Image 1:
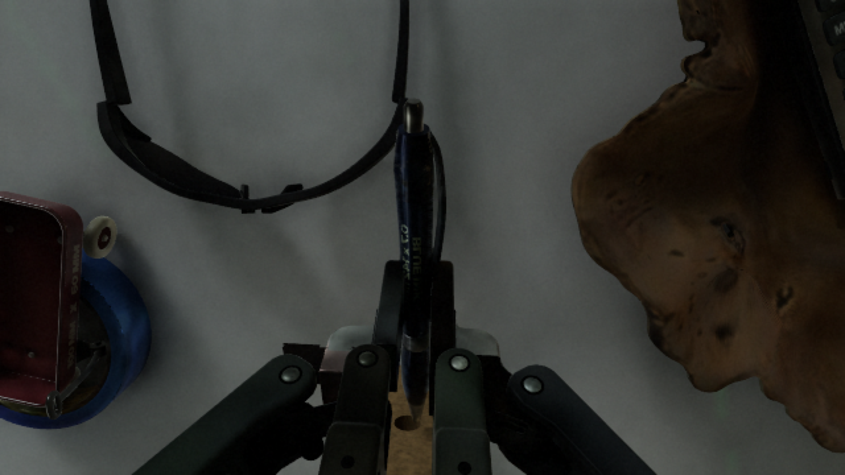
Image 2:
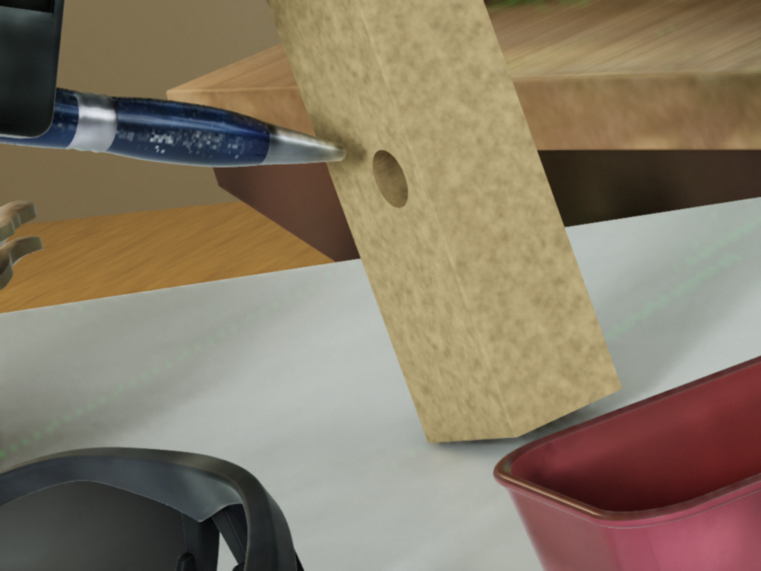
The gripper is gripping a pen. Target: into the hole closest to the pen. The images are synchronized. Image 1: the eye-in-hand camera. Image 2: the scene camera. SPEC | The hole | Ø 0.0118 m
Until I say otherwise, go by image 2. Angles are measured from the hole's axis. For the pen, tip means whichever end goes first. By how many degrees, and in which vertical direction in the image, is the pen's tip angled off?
24° down
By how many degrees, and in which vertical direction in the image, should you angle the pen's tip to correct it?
24° up
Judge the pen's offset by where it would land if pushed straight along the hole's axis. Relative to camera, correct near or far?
Near
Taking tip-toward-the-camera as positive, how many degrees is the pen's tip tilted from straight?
-7 degrees
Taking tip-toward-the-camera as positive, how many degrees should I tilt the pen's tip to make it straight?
7 degrees
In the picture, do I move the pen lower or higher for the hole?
Move it lower in the picture.
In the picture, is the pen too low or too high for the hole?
It's too high in the picture.
